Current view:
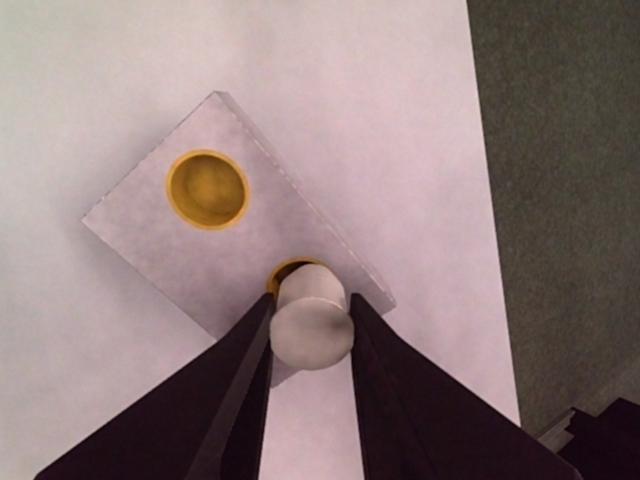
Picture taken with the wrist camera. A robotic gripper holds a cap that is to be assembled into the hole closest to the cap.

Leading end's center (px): [311, 293]
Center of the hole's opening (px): [302, 290]
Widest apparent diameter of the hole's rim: 65 px
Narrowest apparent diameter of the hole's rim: 56 px
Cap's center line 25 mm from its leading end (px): [311, 334]
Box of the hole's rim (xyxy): [270, 261, 334, 317]
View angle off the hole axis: 30°
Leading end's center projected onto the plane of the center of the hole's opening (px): [311, 290]
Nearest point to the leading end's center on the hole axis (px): [302, 293]
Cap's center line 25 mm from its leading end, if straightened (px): [312, 335]

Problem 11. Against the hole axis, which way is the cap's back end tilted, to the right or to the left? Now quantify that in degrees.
0°

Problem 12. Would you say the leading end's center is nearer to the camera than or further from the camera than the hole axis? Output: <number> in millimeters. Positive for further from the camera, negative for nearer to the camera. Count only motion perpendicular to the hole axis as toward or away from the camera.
0.0

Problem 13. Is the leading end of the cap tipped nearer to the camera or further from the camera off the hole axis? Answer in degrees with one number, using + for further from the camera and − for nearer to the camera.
1
